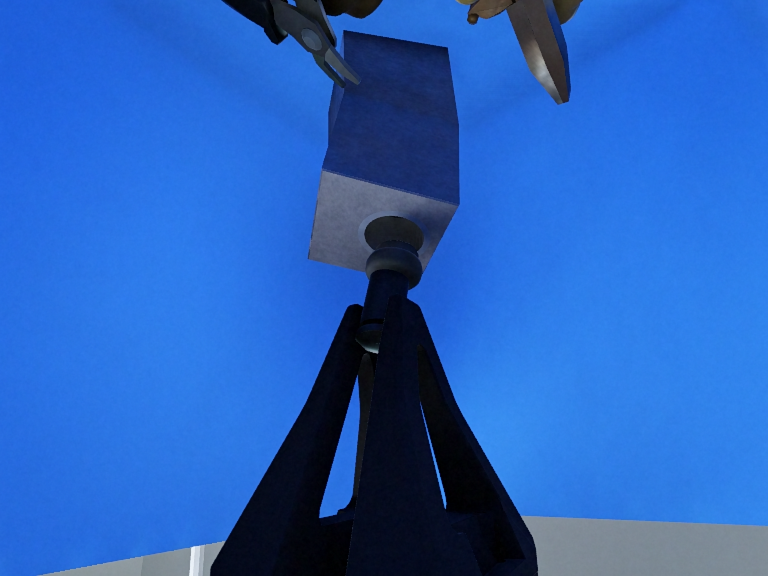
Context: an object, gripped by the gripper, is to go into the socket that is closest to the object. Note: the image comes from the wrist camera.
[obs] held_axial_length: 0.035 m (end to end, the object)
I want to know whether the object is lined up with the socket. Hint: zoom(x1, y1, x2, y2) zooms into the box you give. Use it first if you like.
zoom(320, 200, 450, 330)
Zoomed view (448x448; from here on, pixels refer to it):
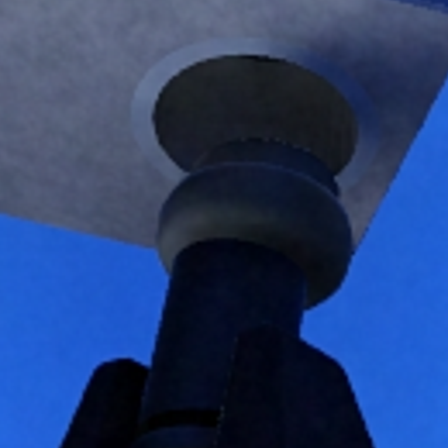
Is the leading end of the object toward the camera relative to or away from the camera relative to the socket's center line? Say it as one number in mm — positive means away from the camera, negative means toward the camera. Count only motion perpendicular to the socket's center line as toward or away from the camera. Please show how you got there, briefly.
Leading end at [265, 180], socket at [255, 129]
Gap along the axis ≈ 8.6 mm
Pushed straight in, it lands at [272, 117]
Its miss has a component of 13.6 px toward the camera
Scale that way ≈ 6.75 px/mm
Offset = 13.6 / 6.75 = 2.0 mm
=> -2.0
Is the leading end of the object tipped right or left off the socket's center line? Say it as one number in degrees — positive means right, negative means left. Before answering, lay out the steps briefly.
Leading end at [265, 180]
10 mm back along its center line: [253, 259]
If it were straight, that would be at [256, 258]
The difference has a component of 2.7 px left
At about 10.54 px/mm, that's 2.7 / 10.54 = 0.3 mm
Its back end leans asin(0.3 / 10) = 2° that way, so its leading end points right
=> +2
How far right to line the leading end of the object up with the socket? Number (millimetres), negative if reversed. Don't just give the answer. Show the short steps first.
Leading end at [265, 180], socket at [255, 129]
Gap along the axis ≈ 8.6 mm
Pushed straight in, it lands at [272, 117]
Its miss has a component of 15.1 px right
Scale that way ≈ 9.71 px/mm
Offset = 15.1 / 9.71 = 1.6 mm
=> -1.6
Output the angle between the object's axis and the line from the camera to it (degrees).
49°
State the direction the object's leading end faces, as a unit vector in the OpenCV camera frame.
[0.13, -0.80, 0.59]
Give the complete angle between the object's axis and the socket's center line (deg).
2°
